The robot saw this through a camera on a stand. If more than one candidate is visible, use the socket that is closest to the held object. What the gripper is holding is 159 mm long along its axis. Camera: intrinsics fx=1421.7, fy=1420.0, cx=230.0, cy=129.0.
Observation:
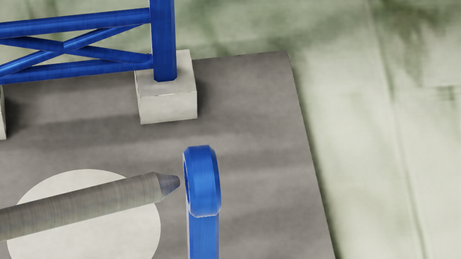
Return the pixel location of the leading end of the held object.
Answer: (178, 180)
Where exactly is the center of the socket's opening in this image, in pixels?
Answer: (186, 182)
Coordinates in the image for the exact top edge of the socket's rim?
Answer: (184, 161)
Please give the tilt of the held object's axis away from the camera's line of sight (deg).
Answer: 75°
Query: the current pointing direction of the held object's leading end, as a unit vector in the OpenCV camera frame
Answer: [0.92, -0.22, 0.31]
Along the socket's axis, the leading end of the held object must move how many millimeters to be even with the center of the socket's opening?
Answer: 3 mm
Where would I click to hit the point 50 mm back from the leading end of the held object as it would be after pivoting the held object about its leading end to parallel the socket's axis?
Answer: (50, 195)
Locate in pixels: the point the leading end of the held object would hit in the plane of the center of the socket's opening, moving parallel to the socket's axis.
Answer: (186, 179)
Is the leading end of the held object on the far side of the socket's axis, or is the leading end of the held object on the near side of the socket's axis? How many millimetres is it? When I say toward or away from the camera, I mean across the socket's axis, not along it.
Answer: Can't tell exactly from this view: probably between 5 mm to the near side and 22 mm to the far side. I'd look again from closer, or from another side.
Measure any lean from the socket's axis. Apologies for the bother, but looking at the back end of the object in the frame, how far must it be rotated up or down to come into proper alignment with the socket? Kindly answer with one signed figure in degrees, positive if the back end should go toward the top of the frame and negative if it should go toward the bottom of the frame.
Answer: +7°
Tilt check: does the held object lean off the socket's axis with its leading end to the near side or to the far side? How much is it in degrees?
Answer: far side, 12°
